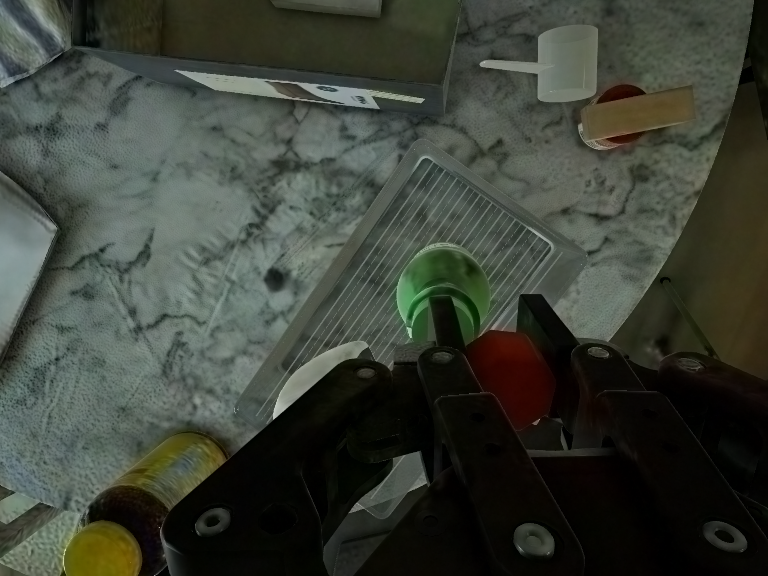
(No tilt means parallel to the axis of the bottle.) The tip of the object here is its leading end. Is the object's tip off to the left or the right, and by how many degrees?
The left, 7°

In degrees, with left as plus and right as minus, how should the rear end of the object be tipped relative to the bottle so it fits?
+7°

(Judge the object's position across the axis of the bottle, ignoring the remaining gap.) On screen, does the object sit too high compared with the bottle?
No

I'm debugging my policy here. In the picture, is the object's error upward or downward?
Downward

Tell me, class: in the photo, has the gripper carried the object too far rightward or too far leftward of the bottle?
It has carried it too far rightward.

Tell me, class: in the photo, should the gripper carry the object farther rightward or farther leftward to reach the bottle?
It should carry it farther leftward.

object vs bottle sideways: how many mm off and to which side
16.0 mm, right

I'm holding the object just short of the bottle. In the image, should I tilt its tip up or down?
Down

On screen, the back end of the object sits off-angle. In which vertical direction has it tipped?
Down

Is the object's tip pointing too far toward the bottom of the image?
No
